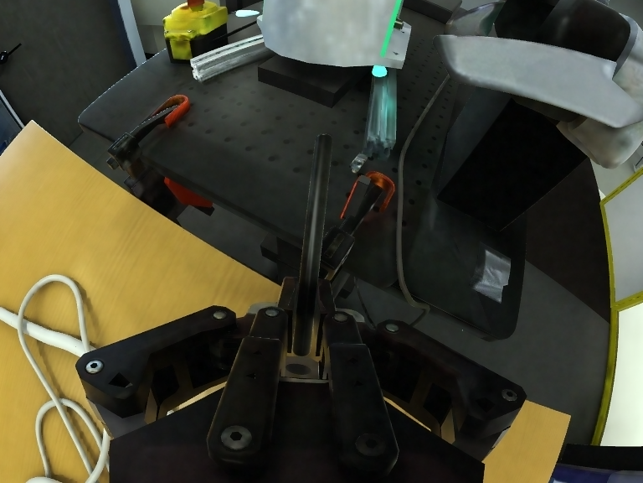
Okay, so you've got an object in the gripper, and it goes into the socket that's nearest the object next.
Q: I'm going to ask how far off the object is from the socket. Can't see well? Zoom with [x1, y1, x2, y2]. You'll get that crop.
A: [220, 270, 340, 390]
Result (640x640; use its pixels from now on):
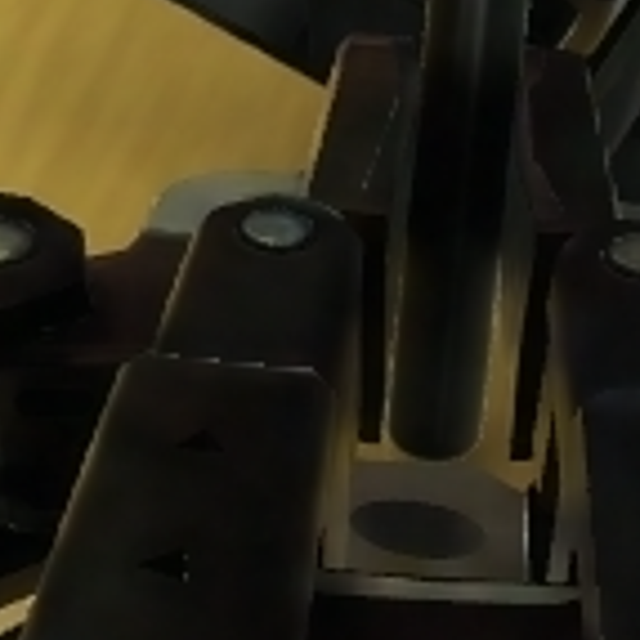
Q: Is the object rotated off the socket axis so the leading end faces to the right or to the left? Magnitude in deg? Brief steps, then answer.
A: Leading end at x=431, y=452
30 mm back along its center line: x=460, y=175
If it were straight, that would be at x=477, y=177
The difference has a component of 17.7 px to the left
At about 10.01 px/mm, that's 17.7 / 10.01 = 1.8 mm
Its rear end leans asin(1.8 / 30) = 3° that way, so its leading end points to the right
=> right, 3°
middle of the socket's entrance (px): x=418, y=528
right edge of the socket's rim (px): x=486, y=539
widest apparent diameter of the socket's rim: 139 px
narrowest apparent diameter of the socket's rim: 56 px
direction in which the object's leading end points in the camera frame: [-0.11, 0.99, -0.04]
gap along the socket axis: 8.7 mm
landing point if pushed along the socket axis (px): x=419, y=526
